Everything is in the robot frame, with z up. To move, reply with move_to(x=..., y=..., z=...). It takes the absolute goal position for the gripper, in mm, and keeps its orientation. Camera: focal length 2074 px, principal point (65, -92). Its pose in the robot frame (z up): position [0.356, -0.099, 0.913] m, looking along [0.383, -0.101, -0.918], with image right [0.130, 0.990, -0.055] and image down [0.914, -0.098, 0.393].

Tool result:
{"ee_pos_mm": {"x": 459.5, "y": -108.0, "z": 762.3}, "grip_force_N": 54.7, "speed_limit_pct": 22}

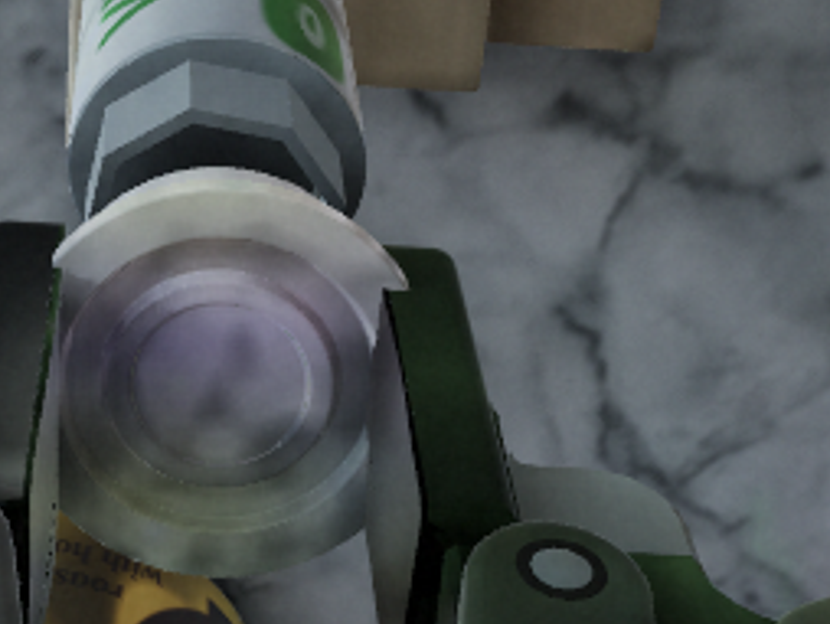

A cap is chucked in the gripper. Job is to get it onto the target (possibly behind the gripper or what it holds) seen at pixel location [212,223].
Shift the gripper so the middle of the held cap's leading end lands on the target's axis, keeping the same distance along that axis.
move_to(x=454.3, y=-107.7, z=762.3)

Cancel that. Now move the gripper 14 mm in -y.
move_to(x=459.5, y=-122.0, z=762.3)
